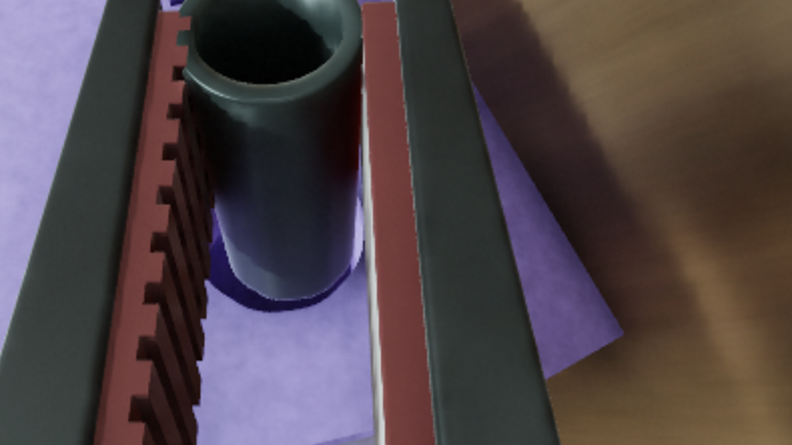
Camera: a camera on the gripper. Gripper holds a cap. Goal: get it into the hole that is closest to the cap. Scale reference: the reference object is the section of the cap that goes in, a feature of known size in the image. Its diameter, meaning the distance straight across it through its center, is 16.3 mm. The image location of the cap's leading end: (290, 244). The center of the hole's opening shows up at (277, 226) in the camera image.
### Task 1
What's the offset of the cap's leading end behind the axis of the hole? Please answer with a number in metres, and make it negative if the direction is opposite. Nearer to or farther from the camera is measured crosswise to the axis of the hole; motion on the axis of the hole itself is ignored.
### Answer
-0.0052
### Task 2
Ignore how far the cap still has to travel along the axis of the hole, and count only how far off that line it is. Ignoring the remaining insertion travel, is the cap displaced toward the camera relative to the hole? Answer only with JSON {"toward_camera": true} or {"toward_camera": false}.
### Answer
{"toward_camera": true}
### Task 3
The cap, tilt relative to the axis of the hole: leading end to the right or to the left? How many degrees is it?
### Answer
4° right
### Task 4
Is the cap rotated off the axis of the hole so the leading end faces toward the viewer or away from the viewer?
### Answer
toward
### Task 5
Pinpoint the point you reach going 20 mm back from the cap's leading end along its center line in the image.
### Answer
(280, 145)
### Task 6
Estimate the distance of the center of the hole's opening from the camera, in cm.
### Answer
12.2 cm
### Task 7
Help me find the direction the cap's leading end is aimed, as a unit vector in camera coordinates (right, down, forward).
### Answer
[0.04, 0.63, 0.78]
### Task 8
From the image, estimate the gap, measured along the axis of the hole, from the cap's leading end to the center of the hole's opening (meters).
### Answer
0.0084
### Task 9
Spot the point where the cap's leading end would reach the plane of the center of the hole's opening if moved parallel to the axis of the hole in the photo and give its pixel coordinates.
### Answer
(290, 265)
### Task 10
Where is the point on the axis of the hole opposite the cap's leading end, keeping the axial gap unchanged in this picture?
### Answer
(277, 202)
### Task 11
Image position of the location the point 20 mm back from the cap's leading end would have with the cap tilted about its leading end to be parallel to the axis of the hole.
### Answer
(292, 181)
